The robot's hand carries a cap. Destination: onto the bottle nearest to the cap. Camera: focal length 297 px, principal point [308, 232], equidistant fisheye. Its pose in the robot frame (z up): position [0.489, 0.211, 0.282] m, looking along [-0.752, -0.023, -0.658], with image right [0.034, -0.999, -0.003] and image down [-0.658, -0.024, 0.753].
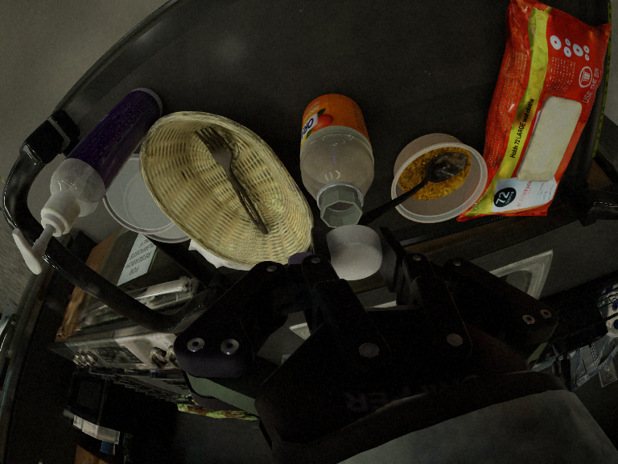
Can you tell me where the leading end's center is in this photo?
[350, 244]
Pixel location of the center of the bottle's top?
[341, 215]
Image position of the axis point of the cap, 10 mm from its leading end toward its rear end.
[352, 258]
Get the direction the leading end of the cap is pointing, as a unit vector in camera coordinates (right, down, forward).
[0.02, -0.74, 0.67]
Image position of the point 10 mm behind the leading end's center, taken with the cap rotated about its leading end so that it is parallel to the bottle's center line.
[352, 258]
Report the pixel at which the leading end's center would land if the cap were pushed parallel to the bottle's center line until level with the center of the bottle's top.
[345, 202]
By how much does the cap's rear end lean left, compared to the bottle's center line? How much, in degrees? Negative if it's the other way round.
1
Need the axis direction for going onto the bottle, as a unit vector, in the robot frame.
[0.00, 0.00, -1.00]
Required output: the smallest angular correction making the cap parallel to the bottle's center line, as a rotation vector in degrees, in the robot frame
[1, -1, 0]
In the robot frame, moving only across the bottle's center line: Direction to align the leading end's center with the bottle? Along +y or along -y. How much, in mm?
+y, 1 mm
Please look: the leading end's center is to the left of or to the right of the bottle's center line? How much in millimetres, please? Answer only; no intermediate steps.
right, 4 mm
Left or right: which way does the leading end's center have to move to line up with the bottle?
left
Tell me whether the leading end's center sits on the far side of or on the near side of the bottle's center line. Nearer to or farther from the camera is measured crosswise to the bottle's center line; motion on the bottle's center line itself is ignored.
near side
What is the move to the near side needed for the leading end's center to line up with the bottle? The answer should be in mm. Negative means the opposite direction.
-12
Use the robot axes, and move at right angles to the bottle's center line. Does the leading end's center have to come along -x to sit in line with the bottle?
yes
